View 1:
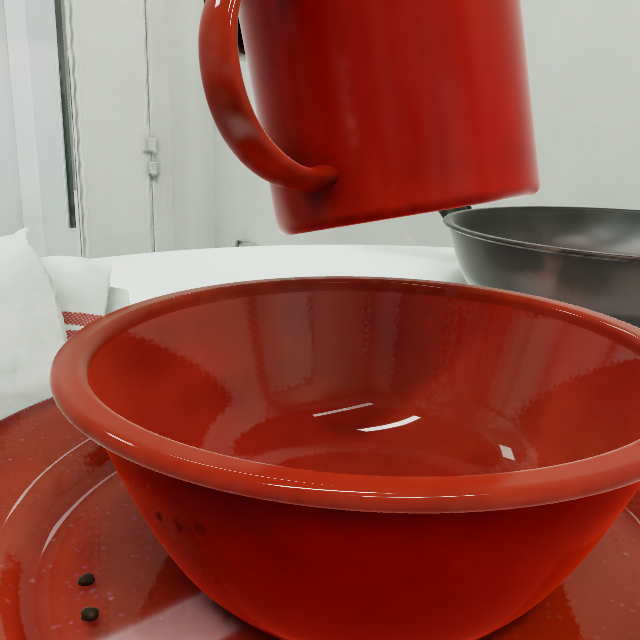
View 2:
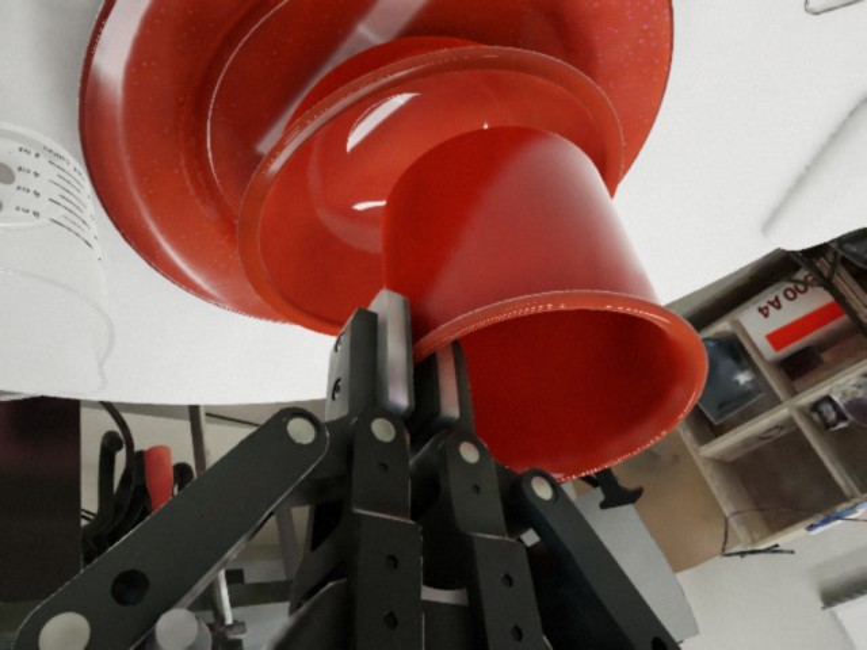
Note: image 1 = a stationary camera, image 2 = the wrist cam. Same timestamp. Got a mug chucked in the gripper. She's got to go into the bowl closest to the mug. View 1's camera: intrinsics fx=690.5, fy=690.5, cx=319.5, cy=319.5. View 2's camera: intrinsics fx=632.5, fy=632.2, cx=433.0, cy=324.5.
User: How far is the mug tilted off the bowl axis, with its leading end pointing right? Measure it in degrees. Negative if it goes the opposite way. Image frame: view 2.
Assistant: +8

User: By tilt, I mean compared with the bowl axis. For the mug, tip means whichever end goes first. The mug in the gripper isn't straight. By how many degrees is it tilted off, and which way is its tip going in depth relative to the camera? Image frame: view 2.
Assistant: 11°, tip away from the camera

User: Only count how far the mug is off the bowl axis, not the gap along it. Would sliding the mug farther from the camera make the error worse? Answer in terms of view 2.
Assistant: No

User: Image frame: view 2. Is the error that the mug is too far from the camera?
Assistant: No

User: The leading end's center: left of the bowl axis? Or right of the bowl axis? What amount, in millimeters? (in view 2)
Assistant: 20.1 mm right
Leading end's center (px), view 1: (406, 215)
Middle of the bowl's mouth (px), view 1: (371, 341)
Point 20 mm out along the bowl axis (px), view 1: (375, 270)
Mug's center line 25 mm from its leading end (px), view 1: (394, 133)
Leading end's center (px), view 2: (492, 221)
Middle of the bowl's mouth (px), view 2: (438, 229)
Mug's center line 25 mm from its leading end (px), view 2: (504, 270)
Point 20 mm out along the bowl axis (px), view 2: (452, 264)
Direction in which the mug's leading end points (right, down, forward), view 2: [-0.10, -0.75, 0.65]
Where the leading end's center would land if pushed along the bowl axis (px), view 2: (464, 164)
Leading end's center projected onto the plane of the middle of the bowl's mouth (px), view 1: (400, 311)

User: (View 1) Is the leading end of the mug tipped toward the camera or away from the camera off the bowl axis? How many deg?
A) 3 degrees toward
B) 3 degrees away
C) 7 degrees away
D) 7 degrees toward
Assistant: D

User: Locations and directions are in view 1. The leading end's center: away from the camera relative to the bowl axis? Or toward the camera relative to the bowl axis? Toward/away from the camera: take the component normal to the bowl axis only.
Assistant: Away

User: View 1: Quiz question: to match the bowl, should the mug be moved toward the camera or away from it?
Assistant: Toward it
